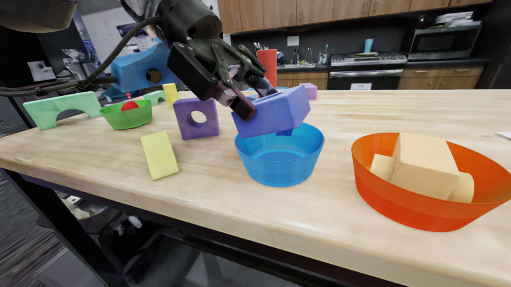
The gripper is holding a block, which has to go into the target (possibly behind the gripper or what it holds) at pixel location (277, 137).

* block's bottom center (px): [277, 124]
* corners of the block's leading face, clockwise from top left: [240, 140], [264, 121], [311, 109], [298, 128]
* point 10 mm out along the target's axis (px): [277, 130]
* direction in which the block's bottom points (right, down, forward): [0.34, 0.90, 0.28]
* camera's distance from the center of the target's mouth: 24.9 cm
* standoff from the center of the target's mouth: 16.3 mm
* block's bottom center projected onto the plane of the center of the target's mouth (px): [278, 135]

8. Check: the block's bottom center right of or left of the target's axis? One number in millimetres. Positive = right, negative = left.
0.1

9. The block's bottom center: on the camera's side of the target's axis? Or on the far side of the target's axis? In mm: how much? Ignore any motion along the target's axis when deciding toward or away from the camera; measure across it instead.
Hard to tell from this view: somewhere between 2.0 mm to the far side and 15.0 mm to the far side. I'd look again from closer, or from another side.

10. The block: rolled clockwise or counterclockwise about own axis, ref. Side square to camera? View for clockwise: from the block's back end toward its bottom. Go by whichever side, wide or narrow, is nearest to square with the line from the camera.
clockwise

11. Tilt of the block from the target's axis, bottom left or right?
right

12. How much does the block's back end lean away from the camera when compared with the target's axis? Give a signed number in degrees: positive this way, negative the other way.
9

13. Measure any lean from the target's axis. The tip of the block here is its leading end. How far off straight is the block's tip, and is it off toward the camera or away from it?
9°, toward the camera
